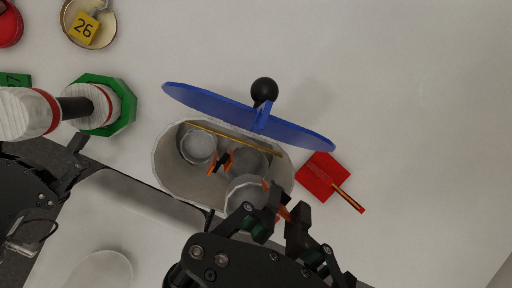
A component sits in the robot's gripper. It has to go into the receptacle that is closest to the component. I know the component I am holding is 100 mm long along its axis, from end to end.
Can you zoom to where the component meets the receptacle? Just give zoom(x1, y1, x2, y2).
zoom(160, 60, 380, 280)
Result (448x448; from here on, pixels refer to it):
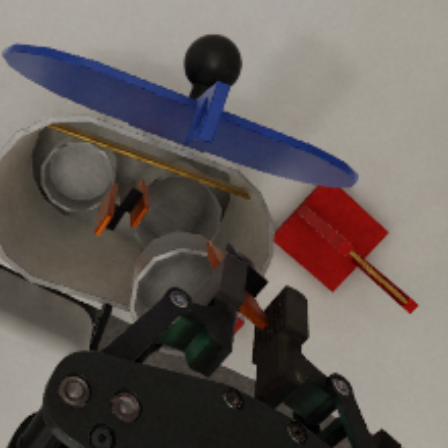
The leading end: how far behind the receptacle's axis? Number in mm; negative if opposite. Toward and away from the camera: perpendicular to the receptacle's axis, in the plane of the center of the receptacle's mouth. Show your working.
Leading end at (180, 278), receptacle at (176, 218)
Gap along the axis ≈ 83.5 mm
Pushed straight in, it lands at (169, 227)
Its miss has a component of 6.9 px away from the viewer
Scale that way ≈ 1.49 px/mm
Offset = 6.9 / 1.49 = 4.6 mm
Final answer: 4.6
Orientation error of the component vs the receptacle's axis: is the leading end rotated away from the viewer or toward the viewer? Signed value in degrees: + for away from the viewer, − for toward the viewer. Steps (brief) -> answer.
If it were straight, the component would be seen about 24° from end-on
It's seen about 16° from end-on
Its tail end leans 24 - 16 = 8° toward the viewer, so its leading end points away from the viewer
Final answer: 8
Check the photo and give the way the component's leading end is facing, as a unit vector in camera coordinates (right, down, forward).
[-0.08, -0.08, 0.99]
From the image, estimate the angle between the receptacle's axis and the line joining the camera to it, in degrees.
17°
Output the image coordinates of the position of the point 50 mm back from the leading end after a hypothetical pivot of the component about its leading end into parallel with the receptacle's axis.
(192, 329)
